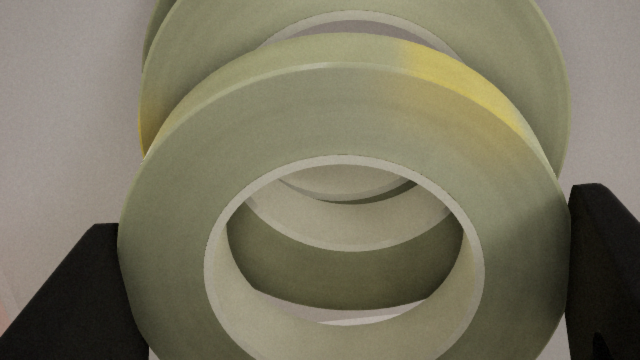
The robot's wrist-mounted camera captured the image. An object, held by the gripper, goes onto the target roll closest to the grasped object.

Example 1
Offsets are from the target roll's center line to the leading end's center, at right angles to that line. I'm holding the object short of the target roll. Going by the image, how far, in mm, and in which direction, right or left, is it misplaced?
1 mm, left
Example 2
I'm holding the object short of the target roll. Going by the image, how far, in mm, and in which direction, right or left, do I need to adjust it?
1 mm, right
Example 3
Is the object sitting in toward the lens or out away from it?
out
